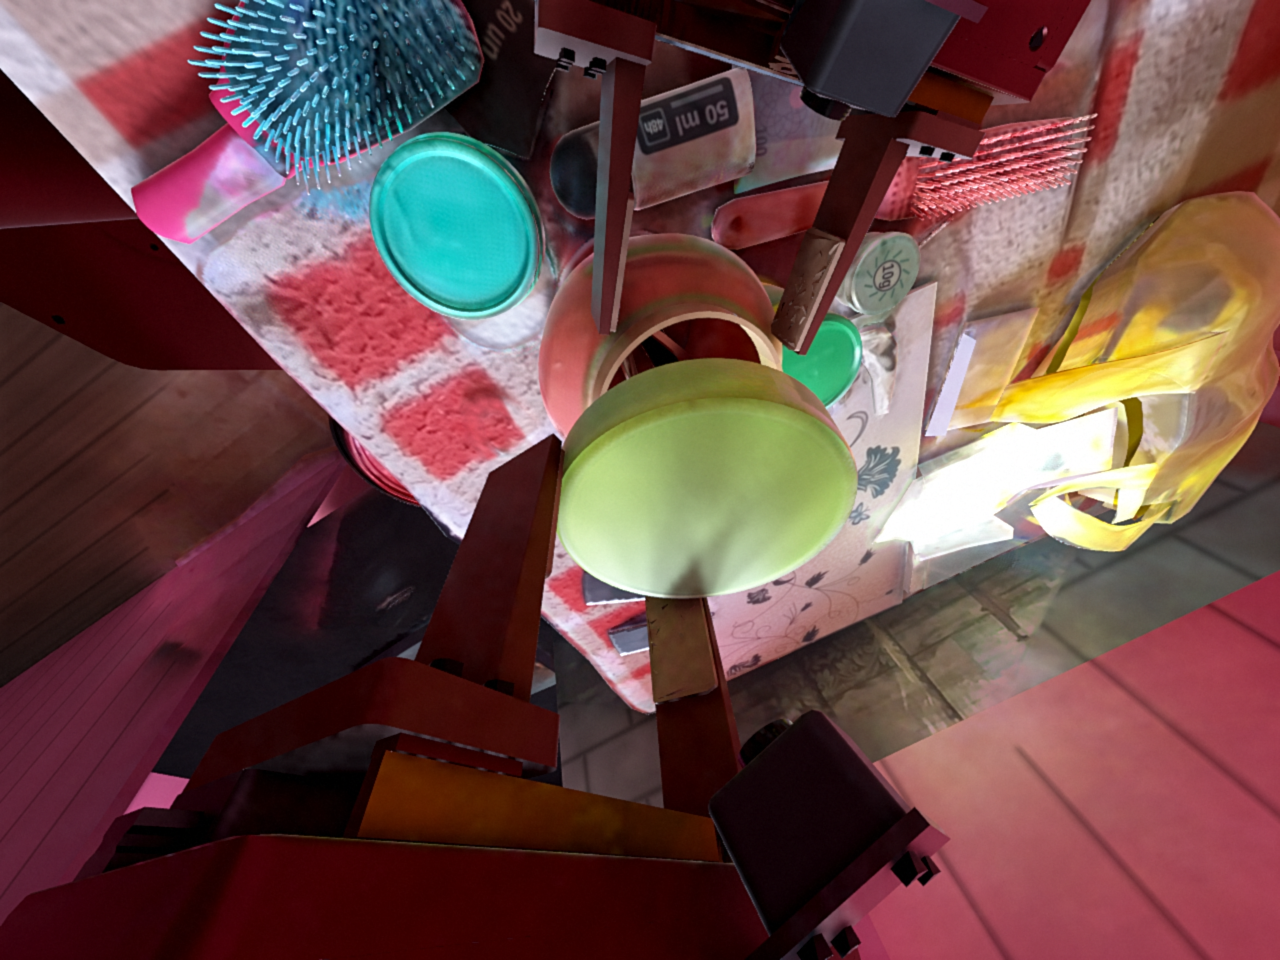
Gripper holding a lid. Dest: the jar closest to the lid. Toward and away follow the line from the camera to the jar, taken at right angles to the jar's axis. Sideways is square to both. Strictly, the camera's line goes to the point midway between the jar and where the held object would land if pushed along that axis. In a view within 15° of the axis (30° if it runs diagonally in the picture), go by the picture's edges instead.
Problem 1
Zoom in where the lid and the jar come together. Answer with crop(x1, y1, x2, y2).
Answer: crop(470, 200, 950, 680)
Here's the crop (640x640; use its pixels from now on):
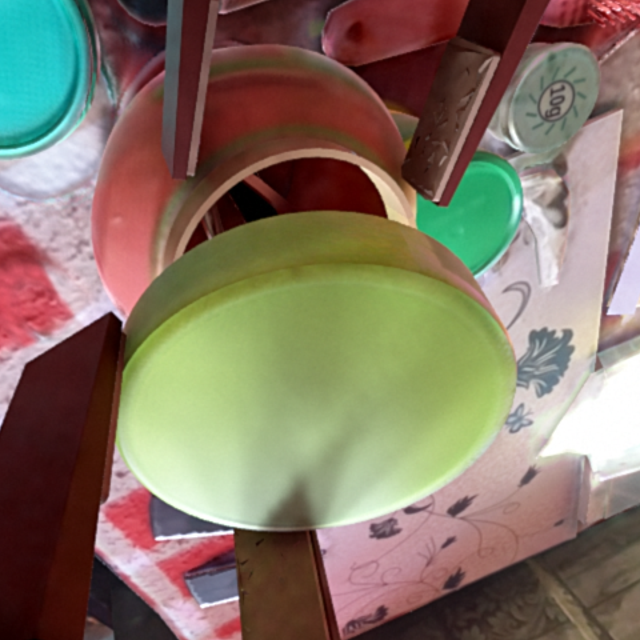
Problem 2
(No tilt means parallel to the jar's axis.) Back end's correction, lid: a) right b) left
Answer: a
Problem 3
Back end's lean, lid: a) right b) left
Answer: b
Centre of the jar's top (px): (298, 285)
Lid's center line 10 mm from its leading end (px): (306, 410)
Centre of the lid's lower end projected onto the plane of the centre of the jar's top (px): (249, 292)
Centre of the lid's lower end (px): (300, 378)
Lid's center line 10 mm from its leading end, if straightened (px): (316, 404)
